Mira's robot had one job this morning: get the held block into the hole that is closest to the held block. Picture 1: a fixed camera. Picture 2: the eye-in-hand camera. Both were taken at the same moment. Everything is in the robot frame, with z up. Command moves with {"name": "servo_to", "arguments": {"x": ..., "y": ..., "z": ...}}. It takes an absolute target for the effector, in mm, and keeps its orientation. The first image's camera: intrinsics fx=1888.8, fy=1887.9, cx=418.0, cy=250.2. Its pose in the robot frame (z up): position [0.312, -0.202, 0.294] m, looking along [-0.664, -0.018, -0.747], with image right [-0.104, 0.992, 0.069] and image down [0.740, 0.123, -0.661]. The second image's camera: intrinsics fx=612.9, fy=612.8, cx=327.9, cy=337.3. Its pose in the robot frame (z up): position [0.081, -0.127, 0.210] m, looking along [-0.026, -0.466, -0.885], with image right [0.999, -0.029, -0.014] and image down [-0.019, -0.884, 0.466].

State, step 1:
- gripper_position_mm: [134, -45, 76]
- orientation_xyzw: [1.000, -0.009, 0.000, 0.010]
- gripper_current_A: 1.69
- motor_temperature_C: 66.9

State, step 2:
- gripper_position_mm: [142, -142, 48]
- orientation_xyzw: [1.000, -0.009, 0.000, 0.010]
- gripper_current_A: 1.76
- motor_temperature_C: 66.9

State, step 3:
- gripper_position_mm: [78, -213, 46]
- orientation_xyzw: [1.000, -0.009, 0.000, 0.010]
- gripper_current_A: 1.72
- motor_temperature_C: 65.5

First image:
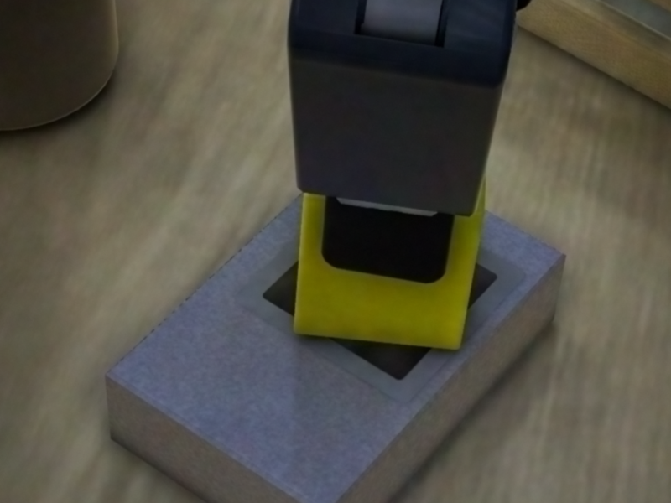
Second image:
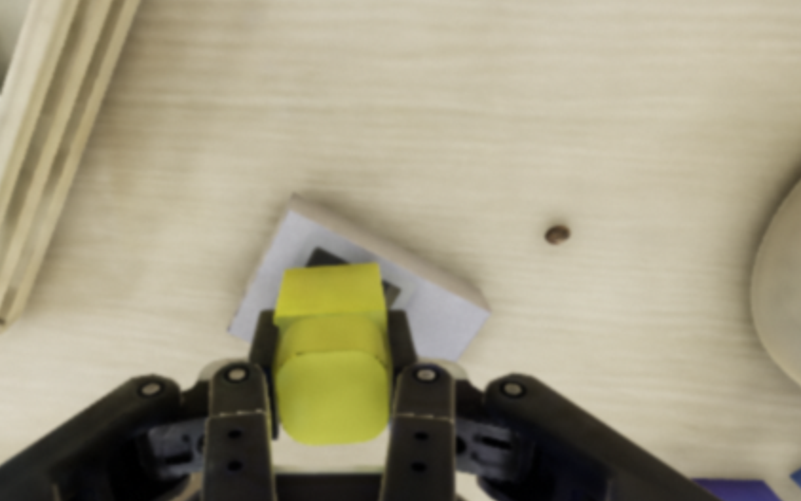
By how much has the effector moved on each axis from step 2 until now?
[-64, -71, -2]
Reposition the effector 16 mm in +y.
{"name": "servo_to", "arguments": {"x": 78, "y": -197, "z": 46}}
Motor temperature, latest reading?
65.5 C
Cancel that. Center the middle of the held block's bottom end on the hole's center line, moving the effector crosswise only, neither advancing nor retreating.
{"name": "servo_to", "arguments": {"x": 79, "y": -213, "z": 46}}
